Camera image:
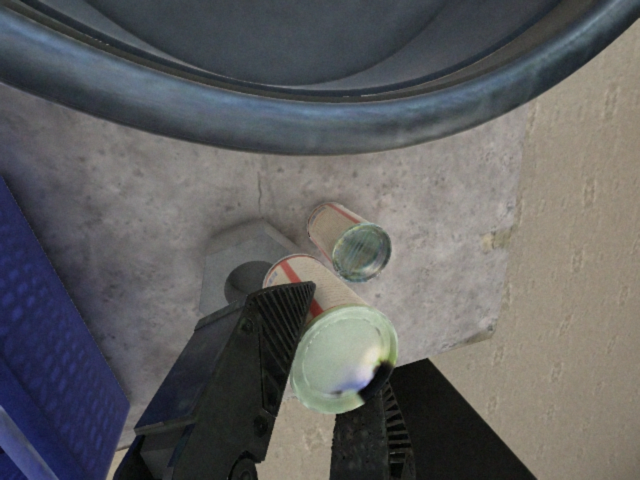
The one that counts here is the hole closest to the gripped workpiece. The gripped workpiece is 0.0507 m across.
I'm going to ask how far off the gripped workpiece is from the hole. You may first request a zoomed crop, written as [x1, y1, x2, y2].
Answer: [150, 150, 450, 450]
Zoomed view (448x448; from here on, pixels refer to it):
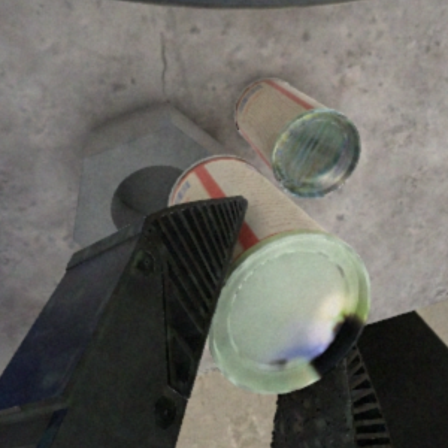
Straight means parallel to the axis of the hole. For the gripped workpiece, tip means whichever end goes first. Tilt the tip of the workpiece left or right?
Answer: Right
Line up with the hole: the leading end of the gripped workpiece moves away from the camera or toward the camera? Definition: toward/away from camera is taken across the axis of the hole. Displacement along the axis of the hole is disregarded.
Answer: Away
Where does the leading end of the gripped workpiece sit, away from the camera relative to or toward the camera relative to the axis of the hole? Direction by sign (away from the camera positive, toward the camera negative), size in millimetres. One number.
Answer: -15
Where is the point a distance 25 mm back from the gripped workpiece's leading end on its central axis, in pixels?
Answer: [234, 226]
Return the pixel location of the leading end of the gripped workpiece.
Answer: [220, 205]
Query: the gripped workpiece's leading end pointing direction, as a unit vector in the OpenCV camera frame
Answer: [-0.32, -0.20, 0.93]
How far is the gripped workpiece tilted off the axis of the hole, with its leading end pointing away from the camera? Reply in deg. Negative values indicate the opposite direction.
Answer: 6
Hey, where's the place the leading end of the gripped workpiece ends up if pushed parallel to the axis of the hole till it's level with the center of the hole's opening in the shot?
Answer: [205, 169]
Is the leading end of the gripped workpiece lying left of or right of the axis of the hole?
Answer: Right
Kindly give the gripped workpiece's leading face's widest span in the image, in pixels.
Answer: 106
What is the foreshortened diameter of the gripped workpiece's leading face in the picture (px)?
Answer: 94
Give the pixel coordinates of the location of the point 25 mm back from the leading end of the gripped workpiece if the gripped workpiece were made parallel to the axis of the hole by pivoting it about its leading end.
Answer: [231, 232]
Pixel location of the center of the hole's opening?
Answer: [158, 207]
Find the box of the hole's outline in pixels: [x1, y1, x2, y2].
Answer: [110, 165, 203, 246]
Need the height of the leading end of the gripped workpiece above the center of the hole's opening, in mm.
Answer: 44
